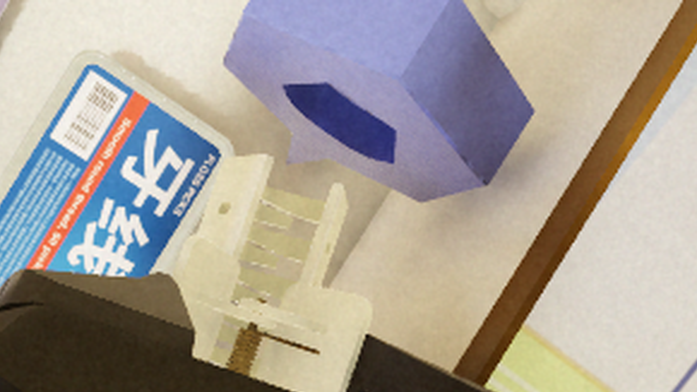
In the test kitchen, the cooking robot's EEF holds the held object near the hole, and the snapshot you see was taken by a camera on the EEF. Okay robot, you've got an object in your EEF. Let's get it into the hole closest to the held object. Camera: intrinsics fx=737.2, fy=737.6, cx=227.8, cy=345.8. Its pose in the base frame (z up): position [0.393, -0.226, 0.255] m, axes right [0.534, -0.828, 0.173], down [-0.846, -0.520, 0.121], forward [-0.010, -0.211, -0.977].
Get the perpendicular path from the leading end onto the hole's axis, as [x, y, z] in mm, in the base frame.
[0.0, -4.5, -6.1]

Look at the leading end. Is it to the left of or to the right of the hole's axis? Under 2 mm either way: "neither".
left

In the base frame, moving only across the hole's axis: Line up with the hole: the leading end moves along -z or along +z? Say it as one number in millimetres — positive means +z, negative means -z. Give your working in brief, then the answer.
Move right ≈ 3.4 mm, along [0.00, -0.99, 0.17]
Move to the far side ≈ 6.8 mm, along [0.00, -0.17, -0.99]
z: 3.4 × 0.17 + 6.8 × -0.99 = -6.2 mm
Answer: -6.2

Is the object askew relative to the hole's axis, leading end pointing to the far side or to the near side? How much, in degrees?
far side, 1°

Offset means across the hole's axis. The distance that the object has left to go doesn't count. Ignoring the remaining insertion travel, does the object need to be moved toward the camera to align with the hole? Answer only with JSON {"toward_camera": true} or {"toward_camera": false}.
{"toward_camera": false}

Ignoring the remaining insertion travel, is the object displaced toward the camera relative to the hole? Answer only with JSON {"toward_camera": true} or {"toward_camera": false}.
{"toward_camera": true}

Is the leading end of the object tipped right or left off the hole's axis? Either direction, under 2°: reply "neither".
left

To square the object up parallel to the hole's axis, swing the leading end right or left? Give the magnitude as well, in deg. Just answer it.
right, 13°

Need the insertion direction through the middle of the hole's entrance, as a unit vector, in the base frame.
[1.00, 0.00, 0.00]

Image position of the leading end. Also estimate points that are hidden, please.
(291, 178)

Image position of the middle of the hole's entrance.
(343, 121)

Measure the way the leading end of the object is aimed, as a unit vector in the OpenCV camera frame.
[0.33, -0.94, 0.00]

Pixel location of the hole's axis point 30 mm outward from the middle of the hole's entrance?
(279, 222)

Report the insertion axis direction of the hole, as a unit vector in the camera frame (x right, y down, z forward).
[0.53, -0.85, -0.01]

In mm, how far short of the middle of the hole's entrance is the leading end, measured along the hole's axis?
20.6 mm

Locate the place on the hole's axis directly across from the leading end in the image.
(299, 191)

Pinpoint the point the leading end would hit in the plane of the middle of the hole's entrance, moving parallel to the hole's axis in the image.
(337, 105)

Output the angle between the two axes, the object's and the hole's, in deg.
13°
